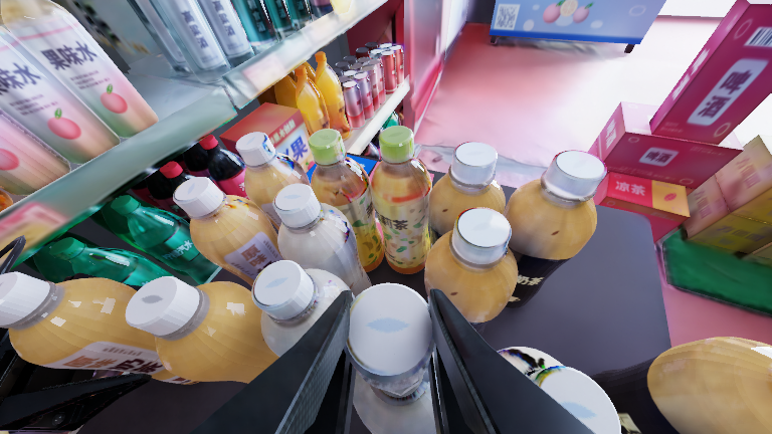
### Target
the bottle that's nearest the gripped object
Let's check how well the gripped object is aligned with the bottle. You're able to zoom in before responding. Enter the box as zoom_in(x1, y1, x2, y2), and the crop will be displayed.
zoom_in(310, 280, 450, 420)
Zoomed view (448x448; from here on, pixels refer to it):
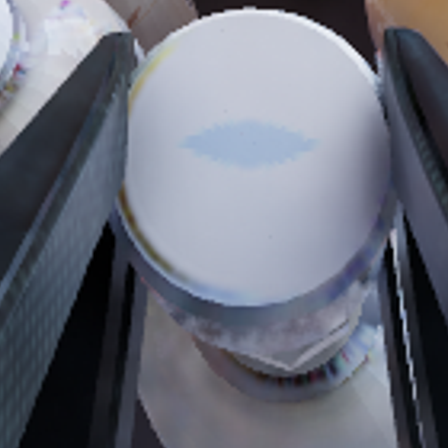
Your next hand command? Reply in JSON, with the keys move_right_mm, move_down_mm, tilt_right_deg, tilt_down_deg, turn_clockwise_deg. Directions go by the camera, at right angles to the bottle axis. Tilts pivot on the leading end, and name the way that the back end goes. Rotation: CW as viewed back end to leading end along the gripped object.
{"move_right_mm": 0.6, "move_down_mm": 1.5, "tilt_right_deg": 0, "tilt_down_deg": 3, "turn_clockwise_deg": 0}
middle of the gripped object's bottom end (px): (259, 196)
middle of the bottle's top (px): (276, 256)
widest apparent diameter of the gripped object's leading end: 287 px
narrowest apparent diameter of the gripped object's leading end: 263 px
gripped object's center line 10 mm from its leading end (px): (253, 169)
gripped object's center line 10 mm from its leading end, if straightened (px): (253, 174)
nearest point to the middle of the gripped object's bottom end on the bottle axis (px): (264, 209)
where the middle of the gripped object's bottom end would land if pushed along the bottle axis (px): (272, 245)
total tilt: 3°
